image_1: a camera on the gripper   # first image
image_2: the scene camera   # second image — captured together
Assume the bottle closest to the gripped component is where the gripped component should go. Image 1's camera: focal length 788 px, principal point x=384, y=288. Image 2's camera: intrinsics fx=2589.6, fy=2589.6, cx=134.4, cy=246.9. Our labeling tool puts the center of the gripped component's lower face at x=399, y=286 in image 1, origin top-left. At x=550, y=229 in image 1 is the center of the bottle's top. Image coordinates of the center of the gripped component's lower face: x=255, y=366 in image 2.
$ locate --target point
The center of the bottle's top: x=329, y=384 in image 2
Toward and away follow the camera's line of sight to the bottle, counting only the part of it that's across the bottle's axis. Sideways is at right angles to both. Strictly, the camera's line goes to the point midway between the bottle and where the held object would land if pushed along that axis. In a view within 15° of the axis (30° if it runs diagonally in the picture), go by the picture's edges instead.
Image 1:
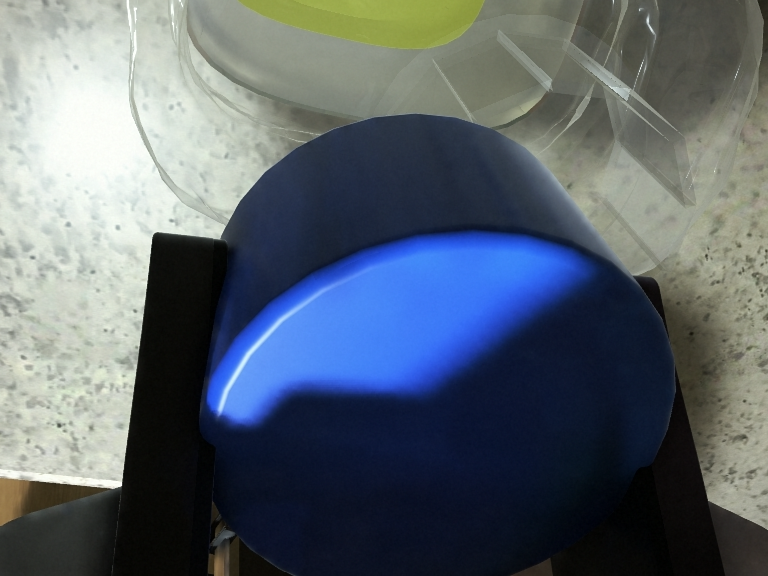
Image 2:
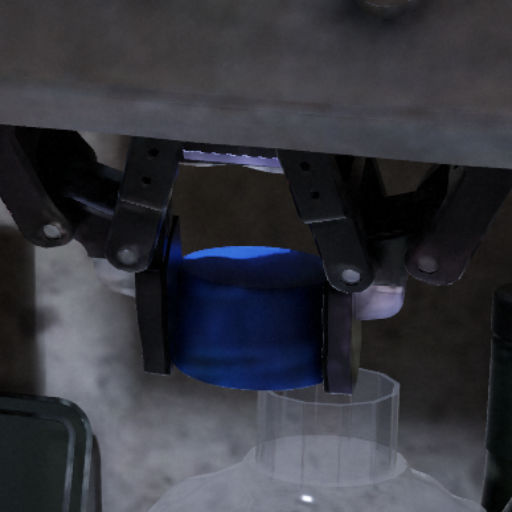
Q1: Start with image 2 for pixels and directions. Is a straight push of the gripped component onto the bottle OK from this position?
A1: No. Move the gripped component 18.8 mm right and 4.5 mm away from the camera. Then slide it straight on.
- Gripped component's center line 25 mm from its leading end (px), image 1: x=446, y=439
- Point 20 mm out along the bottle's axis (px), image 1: x=613, y=321
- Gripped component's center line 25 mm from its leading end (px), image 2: x=260, y=271
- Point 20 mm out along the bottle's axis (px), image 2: x=332, y=308
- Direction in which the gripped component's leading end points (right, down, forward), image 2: [-0.03, 0.97, 0.26]
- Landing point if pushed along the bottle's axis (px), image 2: x=254, y=386
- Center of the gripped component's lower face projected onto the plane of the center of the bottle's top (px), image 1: x=392, y=263
